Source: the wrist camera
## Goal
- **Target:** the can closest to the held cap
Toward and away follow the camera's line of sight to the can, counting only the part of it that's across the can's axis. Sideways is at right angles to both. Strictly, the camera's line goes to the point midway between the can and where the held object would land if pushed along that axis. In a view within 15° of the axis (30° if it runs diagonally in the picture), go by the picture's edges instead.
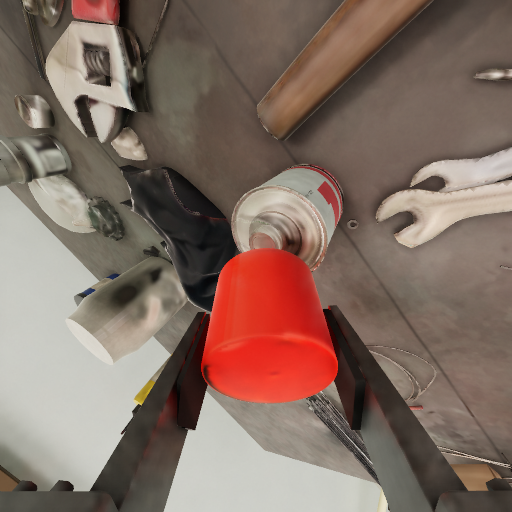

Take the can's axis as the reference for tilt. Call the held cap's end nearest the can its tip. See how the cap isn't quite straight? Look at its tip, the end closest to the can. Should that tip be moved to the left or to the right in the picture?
Right
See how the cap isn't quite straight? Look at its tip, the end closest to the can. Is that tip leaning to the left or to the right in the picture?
Left
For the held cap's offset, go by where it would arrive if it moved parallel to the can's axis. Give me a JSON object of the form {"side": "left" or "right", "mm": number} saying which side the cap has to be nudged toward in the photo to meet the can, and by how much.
{"side": "left", "mm": 17.6}
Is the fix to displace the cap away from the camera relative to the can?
No
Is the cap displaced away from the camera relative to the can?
Yes
